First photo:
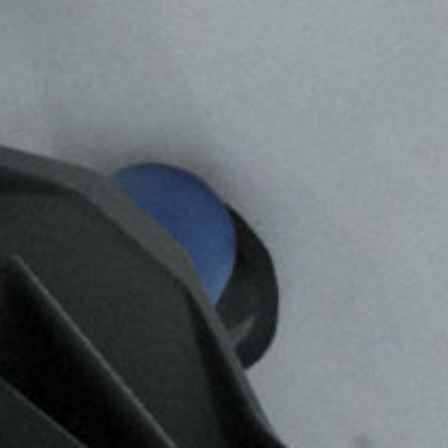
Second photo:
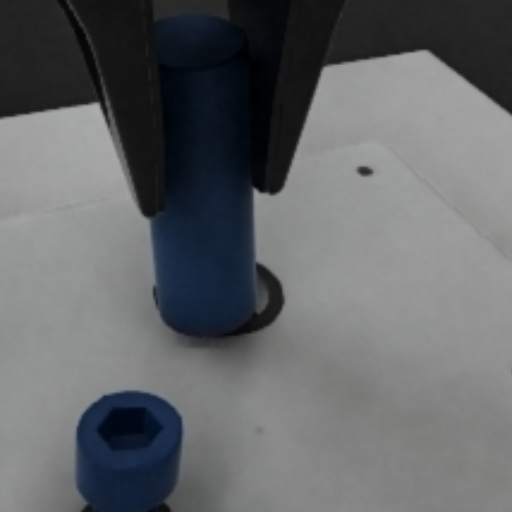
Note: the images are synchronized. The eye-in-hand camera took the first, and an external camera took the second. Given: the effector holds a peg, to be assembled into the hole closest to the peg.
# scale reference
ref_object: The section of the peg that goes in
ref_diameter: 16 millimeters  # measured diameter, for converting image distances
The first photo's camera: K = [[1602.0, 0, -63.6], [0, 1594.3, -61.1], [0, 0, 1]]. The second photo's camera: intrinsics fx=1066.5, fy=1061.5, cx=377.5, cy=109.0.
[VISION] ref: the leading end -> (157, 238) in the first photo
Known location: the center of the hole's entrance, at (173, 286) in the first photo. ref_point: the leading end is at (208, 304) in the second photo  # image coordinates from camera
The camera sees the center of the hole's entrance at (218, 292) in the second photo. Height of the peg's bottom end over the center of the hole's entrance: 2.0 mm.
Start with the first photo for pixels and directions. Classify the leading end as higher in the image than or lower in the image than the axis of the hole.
higher

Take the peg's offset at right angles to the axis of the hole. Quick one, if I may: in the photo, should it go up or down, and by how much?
Down, 5.8 mm

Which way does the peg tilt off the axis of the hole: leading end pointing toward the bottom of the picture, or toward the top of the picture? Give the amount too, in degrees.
6 degrees down

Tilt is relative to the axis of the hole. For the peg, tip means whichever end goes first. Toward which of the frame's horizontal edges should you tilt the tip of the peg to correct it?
Toward the top edge

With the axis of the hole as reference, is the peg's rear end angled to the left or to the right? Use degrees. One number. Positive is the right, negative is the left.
+5

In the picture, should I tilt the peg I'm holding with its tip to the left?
No

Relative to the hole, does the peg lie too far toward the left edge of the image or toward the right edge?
It lies too far toward the left edge.

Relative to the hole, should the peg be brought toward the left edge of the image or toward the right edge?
It should be brought toward the right edge.
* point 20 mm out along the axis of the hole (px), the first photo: (113, 371)
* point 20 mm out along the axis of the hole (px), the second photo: (228, 196)
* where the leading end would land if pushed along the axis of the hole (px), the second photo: (207, 314)
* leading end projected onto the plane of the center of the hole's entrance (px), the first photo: (162, 231)
